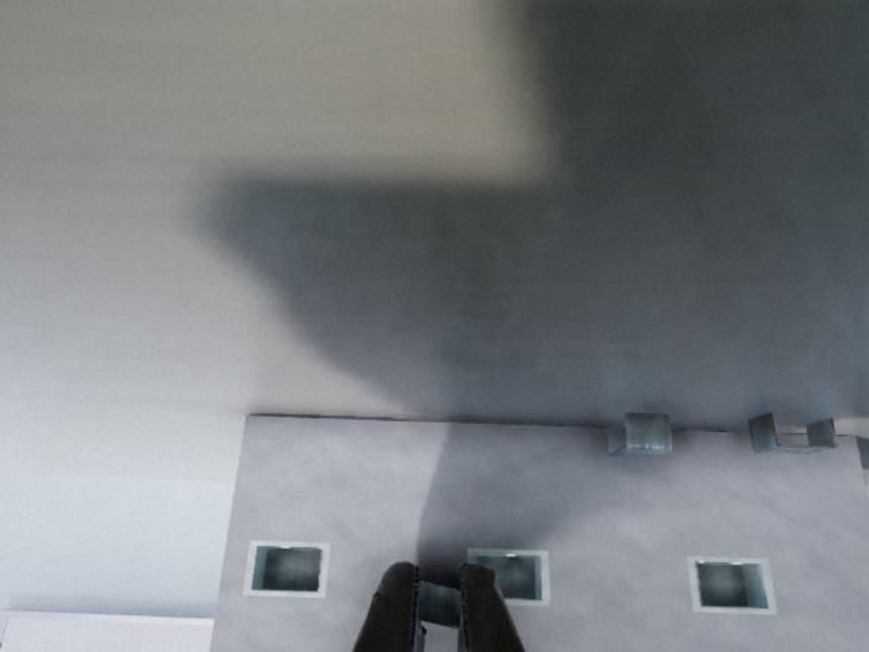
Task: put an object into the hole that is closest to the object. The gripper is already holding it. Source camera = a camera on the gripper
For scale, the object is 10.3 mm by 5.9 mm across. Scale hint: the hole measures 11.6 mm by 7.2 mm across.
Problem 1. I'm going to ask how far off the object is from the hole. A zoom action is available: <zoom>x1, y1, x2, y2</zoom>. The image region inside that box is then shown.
<zoom>260, 312, 600, 652</zoom>
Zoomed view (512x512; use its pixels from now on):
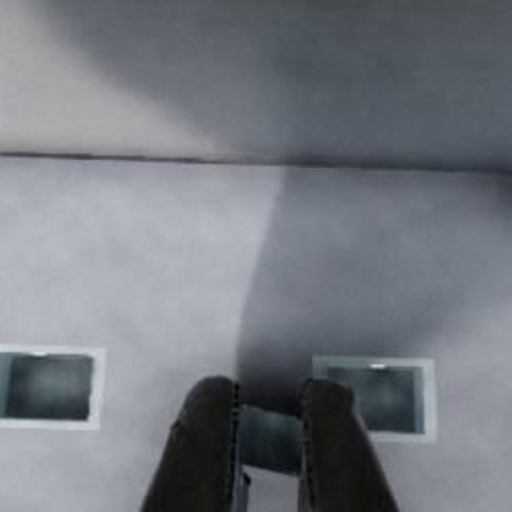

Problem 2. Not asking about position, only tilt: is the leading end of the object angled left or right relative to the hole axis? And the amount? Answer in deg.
0.4 degrees left

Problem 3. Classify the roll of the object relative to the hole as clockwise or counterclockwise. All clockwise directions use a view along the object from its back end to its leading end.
Clockwise

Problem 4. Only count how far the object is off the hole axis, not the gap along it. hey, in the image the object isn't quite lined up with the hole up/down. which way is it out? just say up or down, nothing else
down

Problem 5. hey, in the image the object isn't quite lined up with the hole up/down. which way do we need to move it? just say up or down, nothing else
up

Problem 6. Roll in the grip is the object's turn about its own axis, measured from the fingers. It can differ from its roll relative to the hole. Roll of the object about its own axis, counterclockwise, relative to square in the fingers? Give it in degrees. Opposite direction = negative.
-10.7
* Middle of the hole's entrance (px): [373, 398]
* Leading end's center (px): [266, 439]
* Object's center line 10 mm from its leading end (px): [267, 443]
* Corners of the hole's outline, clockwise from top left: [324, 363], [423, 367], [425, 434], [323, 431]
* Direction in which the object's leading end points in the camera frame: [-0.01, 0.38, 0.92]
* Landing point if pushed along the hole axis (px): [266, 439]
